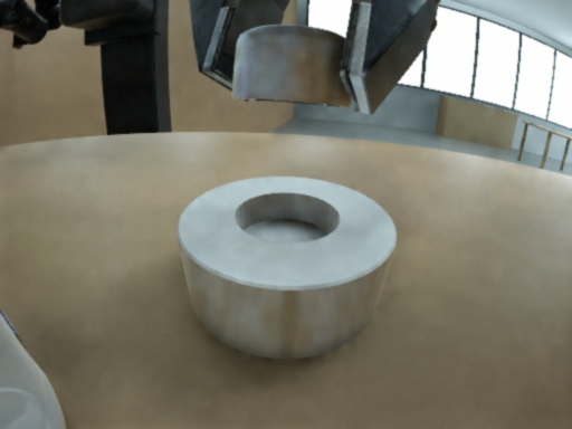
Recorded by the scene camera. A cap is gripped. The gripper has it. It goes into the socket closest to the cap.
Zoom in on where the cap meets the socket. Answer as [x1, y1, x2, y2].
[130, 0, 430, 300]
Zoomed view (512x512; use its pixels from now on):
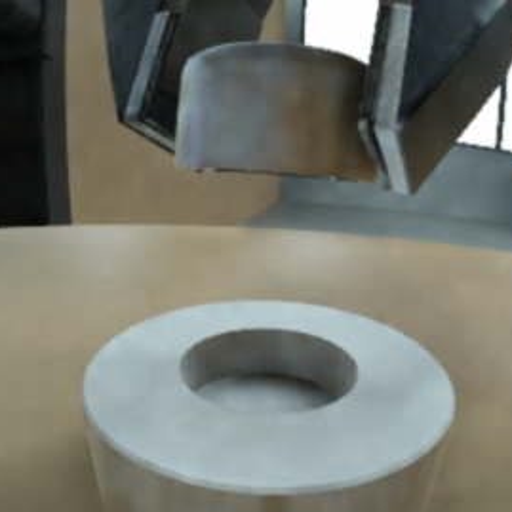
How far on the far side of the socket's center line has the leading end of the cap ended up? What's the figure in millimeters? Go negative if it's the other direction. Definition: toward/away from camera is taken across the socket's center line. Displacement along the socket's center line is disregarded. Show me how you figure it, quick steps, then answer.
Bottom at (275, 173), socket at (268, 364)
Gap along the axis ≈ 34.9 mm
Pushed straight in, it lands at (268, 366)
Its miss has a component of 2.1 px closer to the camera
Scale that way ≈ 2.5 px/mm
Offset = 2.1 / 2.5 = 0.8 mm
=> -0.8
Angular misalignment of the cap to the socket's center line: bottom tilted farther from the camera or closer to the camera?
Closer
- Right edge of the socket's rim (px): (358, 367)
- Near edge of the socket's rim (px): (267, 413)
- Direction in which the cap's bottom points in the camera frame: [-0.08, 0.93, 0.37]
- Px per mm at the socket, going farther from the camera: 2.5
